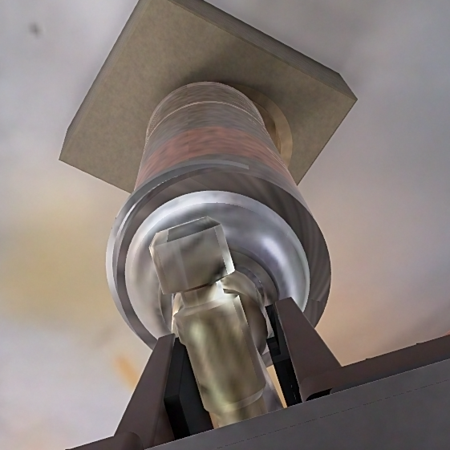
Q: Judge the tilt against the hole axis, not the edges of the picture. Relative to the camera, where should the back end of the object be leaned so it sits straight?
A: Away from the camera

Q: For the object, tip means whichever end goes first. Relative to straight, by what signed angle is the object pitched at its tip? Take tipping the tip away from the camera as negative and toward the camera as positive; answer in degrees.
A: -13°

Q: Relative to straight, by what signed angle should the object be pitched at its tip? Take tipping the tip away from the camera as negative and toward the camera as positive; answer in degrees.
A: +13°

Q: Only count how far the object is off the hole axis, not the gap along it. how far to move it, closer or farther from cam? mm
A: farther, 17.9 mm

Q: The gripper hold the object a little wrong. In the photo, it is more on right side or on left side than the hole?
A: Left side
